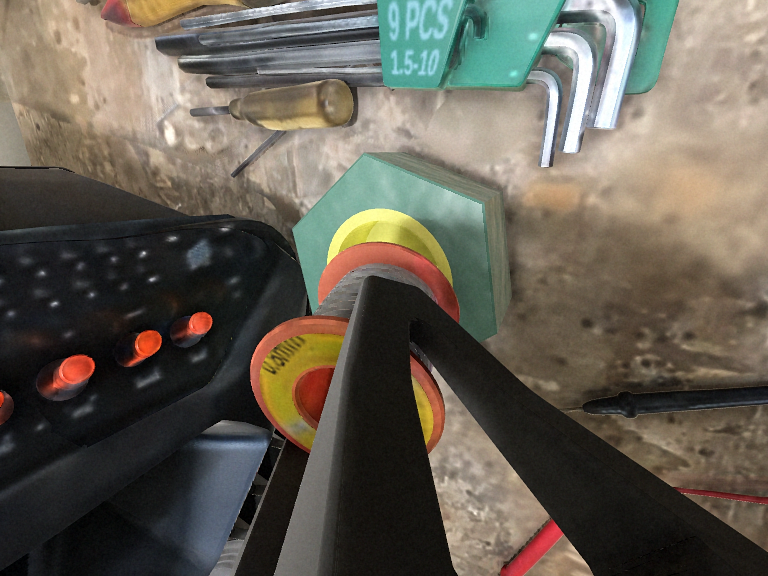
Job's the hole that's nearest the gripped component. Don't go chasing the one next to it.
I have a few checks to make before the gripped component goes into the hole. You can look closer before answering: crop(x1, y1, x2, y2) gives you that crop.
crop(270, 90, 590, 410)
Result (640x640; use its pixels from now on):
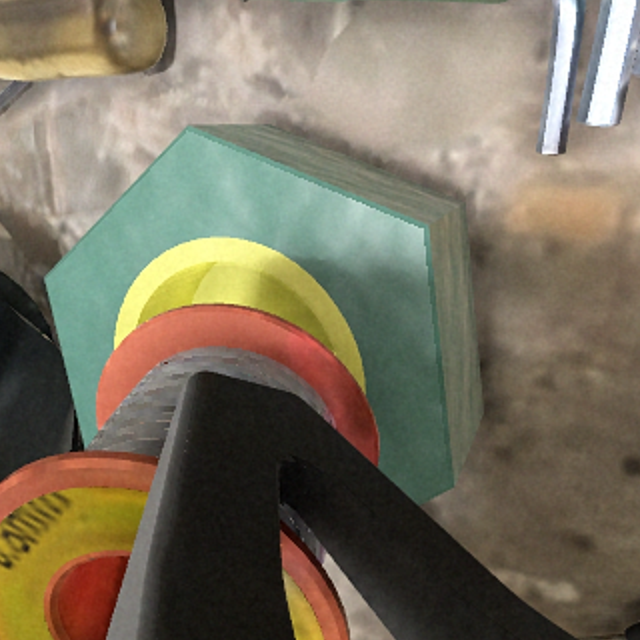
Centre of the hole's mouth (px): (230, 374)
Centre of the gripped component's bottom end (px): (234, 432)
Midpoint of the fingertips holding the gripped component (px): (164, 524)
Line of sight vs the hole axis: 31°
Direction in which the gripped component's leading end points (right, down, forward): [0.25, -0.49, 0.83]
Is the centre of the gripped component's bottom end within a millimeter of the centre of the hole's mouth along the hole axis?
No
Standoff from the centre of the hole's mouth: 32.4 mm
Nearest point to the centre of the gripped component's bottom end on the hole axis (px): (151, 428)
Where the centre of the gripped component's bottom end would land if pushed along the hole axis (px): (302, 374)
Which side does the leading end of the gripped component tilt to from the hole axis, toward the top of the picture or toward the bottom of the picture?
Up
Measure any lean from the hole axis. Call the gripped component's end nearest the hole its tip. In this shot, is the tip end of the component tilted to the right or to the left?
It's tilted to the left.
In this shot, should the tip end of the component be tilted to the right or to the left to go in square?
It should be tilted to the right.
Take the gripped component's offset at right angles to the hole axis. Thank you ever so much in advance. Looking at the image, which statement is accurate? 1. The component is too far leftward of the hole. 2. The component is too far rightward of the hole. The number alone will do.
2
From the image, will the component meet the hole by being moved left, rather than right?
Yes
